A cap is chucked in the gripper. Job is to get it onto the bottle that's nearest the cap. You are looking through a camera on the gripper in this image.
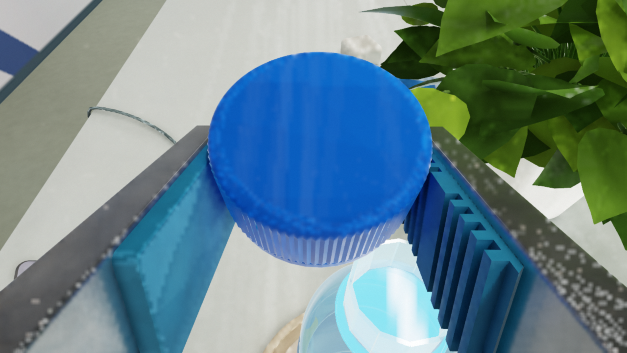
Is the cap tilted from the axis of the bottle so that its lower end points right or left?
Left
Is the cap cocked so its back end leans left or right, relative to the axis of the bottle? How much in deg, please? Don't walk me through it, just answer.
Right, 4°
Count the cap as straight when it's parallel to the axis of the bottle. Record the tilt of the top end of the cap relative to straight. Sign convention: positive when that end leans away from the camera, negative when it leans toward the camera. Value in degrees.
-13°
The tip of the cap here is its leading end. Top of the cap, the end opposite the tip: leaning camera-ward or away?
Camera-ward
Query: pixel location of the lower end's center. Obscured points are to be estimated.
(317, 180)
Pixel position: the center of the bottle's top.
(403, 286)
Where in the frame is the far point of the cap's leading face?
(342, 115)
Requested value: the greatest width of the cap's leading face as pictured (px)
177 px
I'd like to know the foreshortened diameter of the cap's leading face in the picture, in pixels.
156 px
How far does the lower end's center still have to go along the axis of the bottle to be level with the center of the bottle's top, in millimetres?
44.8 mm
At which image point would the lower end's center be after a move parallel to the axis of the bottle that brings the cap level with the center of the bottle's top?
(313, 272)
